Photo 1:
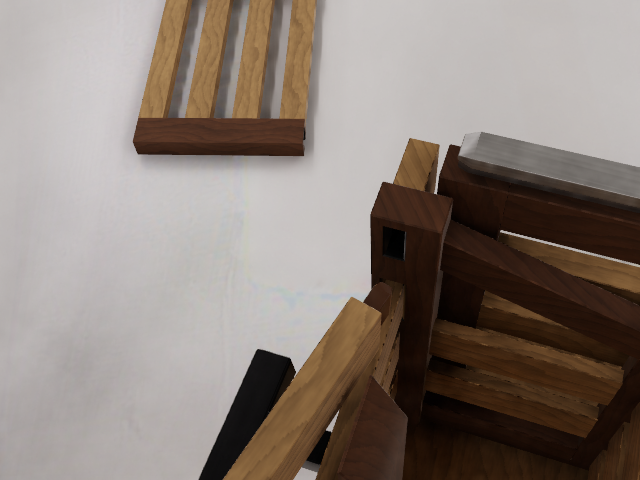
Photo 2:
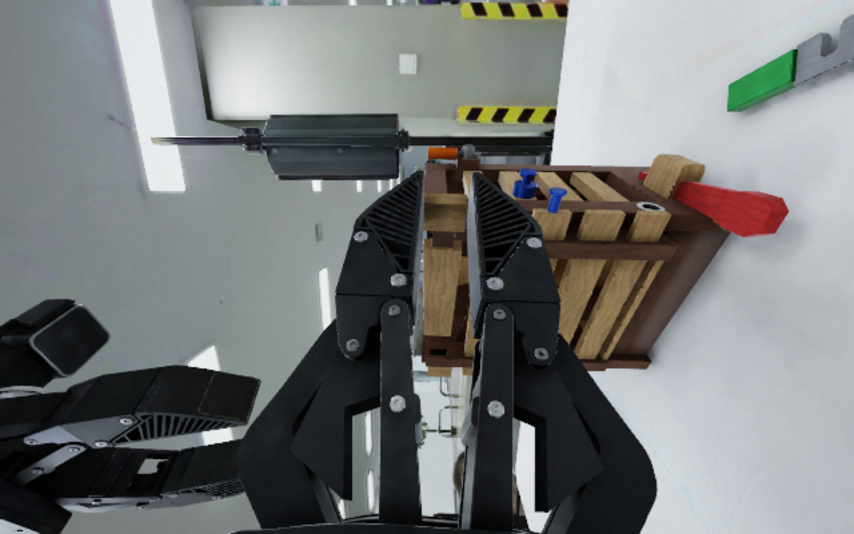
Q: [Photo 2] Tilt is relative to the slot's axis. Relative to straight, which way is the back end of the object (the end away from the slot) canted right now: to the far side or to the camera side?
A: Camera side
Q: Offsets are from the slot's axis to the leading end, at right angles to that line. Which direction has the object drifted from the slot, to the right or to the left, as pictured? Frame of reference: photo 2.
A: It has drifted to the left.
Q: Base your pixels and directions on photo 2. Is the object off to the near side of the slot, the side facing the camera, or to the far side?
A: far
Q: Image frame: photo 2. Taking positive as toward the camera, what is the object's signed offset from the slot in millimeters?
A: -2.6 mm
